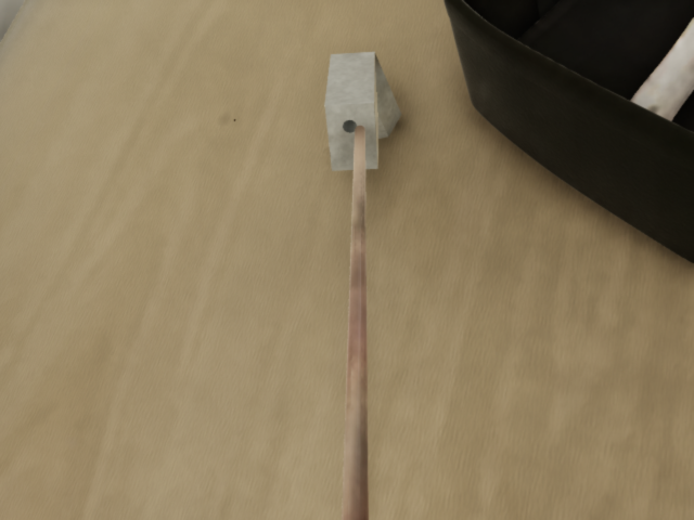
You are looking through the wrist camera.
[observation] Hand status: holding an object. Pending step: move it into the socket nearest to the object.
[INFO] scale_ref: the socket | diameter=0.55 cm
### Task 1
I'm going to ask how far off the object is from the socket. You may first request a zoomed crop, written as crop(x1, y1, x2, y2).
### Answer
crop(290, 80, 400, 190)
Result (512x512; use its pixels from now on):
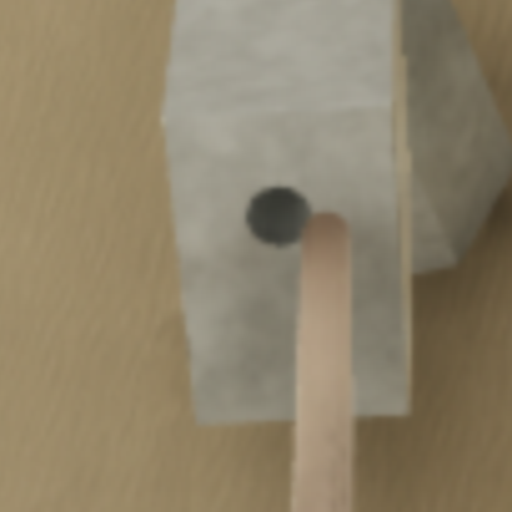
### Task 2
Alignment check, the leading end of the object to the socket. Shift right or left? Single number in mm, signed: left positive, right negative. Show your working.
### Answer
Leading end at (326, 226), socket at (279, 216)
Gap along the axis ≈ 0.5 mm
Pushed straight in, it lands at (326, 223)
Its miss has a component of 47.7 px right
Scale that way ≈ 12.26 px/mm
Offset = 47.7 / 12.26 = 3.9 mm
Final answer: 3.9
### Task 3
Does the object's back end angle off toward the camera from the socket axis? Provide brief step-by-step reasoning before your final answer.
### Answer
If it were straight, the object would be seen about 29° from end-on
It's seen about 37° from end-on
Its back end leans 37 - 29 = 8° away from the camera, so its leading end points toward the camera
Final answer: no
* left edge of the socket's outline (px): (245, 215)
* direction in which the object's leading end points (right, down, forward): [0.02, -0.74, 0.67]
